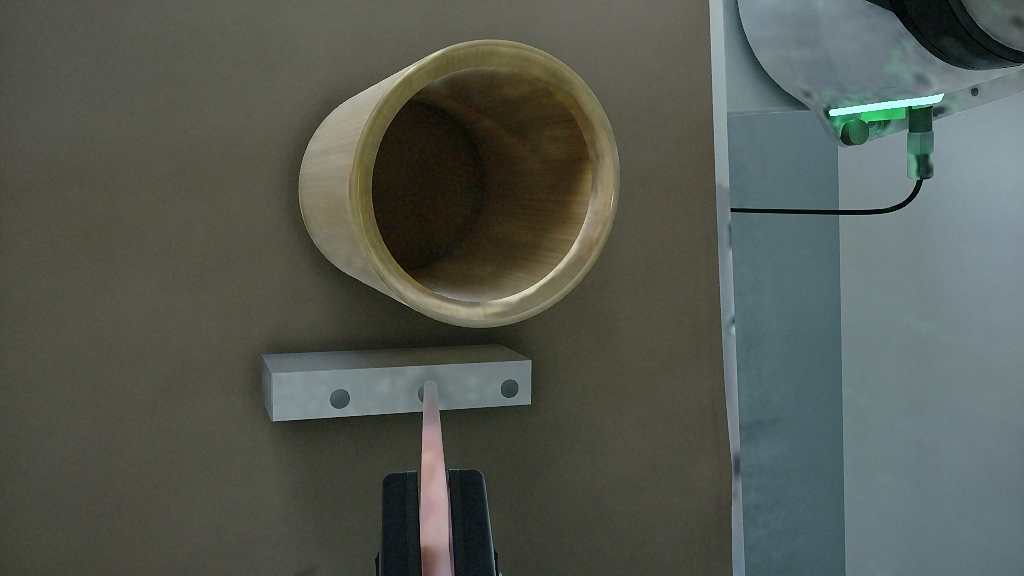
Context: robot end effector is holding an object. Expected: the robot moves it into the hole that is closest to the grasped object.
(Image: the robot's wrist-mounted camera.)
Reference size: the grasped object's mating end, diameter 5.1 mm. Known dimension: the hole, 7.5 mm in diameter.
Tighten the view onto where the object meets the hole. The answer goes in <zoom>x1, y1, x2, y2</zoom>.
<zoom>390, 320, 490, 420</zoom>
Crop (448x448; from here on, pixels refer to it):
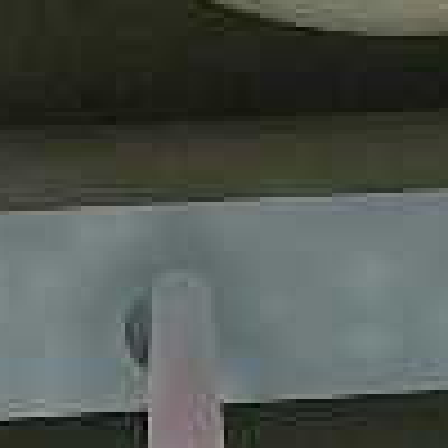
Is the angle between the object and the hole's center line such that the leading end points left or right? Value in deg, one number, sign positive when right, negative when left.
14.0
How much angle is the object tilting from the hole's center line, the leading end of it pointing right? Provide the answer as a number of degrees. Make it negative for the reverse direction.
14.0
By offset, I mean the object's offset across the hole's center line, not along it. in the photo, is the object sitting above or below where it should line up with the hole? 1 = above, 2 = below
1
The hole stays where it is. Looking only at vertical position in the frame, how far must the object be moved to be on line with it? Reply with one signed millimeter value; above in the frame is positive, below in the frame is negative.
-3.6 mm
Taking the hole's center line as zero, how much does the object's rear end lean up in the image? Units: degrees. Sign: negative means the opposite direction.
1.2
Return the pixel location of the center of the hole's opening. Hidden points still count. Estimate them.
(166, 330)
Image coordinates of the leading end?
(180, 295)
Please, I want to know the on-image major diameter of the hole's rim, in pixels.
90 px
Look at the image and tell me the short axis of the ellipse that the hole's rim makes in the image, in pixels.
84 px
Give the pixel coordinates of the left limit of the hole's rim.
(123, 333)
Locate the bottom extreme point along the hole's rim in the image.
(167, 373)
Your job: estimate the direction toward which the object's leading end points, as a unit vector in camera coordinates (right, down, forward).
[-0.09, -0.08, 0.99]
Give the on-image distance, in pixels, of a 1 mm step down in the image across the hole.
11.5
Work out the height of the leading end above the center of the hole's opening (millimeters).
2.9 mm
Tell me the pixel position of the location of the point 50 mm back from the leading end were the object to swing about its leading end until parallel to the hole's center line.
(349, 423)
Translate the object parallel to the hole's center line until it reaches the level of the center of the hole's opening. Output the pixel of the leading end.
(171, 288)
